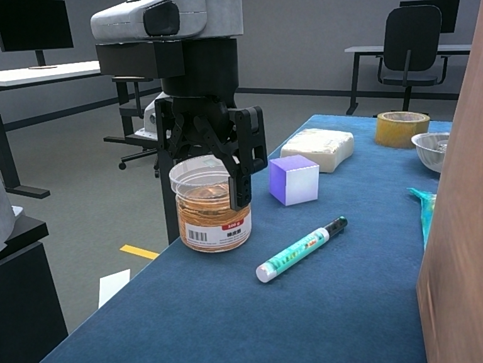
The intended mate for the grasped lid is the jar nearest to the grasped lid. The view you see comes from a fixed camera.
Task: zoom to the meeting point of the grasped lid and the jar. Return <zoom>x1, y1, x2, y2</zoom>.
<zoom>120, 100, 280, 260</zoom>
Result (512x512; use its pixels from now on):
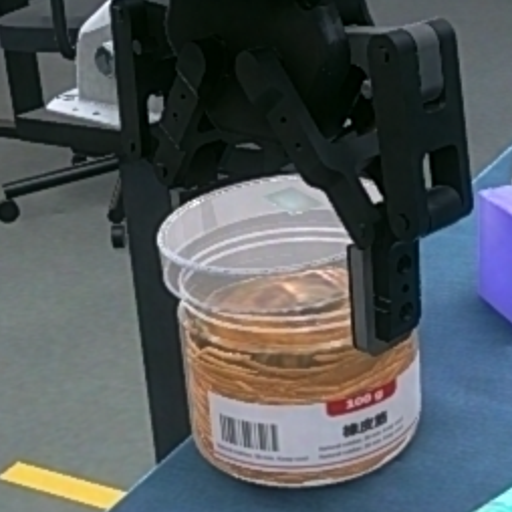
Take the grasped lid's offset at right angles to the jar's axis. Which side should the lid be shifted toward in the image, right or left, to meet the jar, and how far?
Right, 3 mm
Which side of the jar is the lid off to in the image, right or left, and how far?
Left, 3 mm
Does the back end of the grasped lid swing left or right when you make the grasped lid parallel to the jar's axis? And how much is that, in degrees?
Right, 4°
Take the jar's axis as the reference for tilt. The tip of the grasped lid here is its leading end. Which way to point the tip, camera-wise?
Toward the camera.
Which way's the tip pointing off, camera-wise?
Away from the camera.
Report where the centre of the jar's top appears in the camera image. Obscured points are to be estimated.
(296, 268)
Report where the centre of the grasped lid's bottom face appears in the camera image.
(286, 257)
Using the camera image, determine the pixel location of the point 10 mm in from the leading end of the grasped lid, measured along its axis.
(283, 230)
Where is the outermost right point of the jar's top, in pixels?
(413, 260)
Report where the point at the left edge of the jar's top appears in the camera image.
(177, 276)
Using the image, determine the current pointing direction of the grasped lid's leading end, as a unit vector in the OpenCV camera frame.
[0.09, 0.90, 0.42]
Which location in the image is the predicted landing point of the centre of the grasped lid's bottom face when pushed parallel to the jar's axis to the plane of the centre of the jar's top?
(287, 270)
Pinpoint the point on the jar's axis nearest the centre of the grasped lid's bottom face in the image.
(295, 255)
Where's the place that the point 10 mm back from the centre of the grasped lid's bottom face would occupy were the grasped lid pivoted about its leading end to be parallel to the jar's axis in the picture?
(284, 229)
